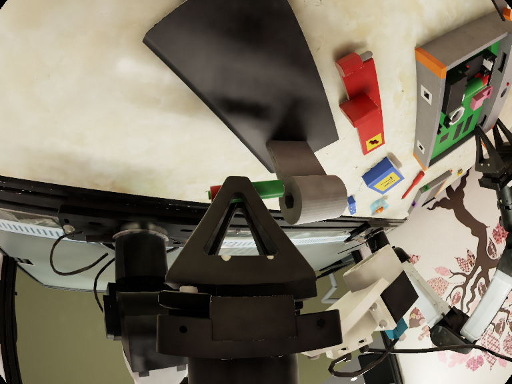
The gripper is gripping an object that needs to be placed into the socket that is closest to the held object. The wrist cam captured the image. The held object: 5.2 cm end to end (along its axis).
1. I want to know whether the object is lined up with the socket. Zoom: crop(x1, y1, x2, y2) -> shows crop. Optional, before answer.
crop(230, 120, 330, 220)
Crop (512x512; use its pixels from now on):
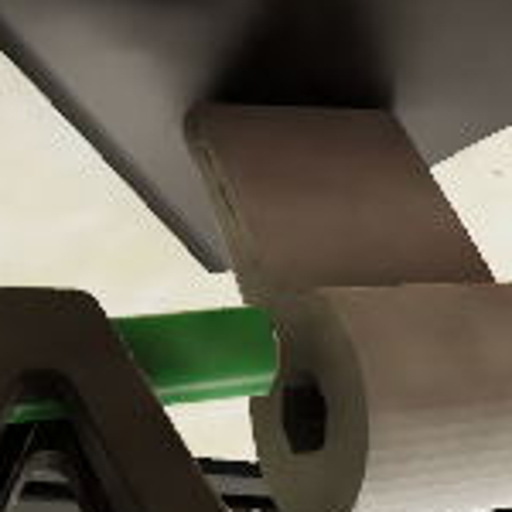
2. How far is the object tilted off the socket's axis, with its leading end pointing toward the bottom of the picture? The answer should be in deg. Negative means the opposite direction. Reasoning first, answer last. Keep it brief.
Leading end at (263, 349)
10 mm back along its center line: (195, 355)
If it were straight, that would be at (197, 353)
The difference has a component of 1.6 px toward the bottom of the picture
At about 7.29 px/mm, that's 1.6 / 7.29 = 0.2 mm
Its tail end leans asin(0.2 / 10) = 1° that way, so its leading end points toward the top of the picture
Answer: -1
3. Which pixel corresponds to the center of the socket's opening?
(303, 414)
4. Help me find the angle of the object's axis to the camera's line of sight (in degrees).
69
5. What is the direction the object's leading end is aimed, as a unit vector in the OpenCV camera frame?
[0.97, -0.10, 0.24]
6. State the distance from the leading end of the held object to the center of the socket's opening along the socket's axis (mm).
5.6
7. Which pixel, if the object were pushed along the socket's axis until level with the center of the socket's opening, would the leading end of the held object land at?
(297, 346)
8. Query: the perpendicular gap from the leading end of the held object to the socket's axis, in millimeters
9.6
